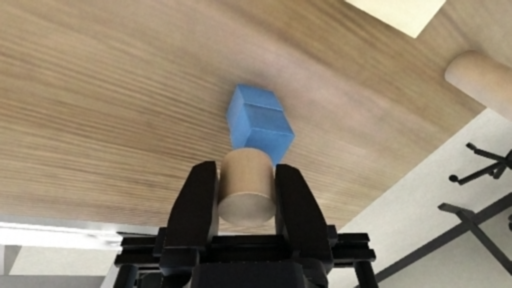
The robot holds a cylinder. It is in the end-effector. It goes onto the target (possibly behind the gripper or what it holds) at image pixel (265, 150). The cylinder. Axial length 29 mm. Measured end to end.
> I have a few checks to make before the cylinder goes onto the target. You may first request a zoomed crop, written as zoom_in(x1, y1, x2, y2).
zoom_in(170, 100, 340, 270)
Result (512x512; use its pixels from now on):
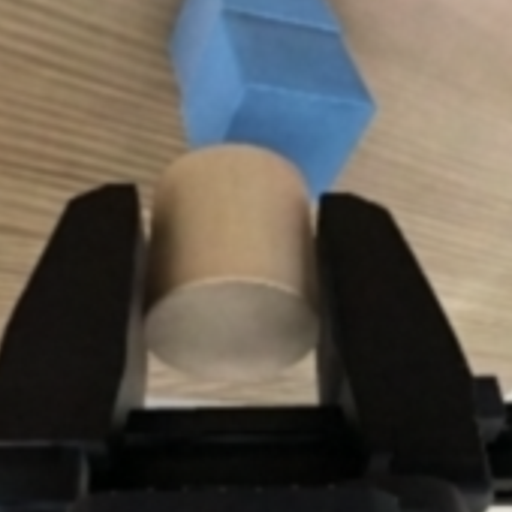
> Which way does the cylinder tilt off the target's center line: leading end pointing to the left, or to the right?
right
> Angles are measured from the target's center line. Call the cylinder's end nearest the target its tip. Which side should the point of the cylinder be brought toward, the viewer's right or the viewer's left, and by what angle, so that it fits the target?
The viewer's left, 11°
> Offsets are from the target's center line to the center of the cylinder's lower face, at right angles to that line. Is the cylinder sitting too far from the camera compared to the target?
No
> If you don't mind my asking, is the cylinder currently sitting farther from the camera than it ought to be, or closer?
closer
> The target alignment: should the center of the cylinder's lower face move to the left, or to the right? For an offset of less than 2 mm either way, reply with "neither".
right
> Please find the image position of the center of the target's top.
[287, 152]
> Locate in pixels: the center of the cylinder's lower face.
[231, 196]
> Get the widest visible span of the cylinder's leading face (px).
155 px
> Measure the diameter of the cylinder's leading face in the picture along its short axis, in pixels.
104 px
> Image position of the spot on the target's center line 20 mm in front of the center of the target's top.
[315, 226]
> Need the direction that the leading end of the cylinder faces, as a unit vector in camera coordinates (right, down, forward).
[-0.03, -0.68, 0.73]
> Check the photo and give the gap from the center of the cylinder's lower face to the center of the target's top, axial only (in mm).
11.7 mm
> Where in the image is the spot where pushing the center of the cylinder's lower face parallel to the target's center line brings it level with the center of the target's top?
[219, 153]
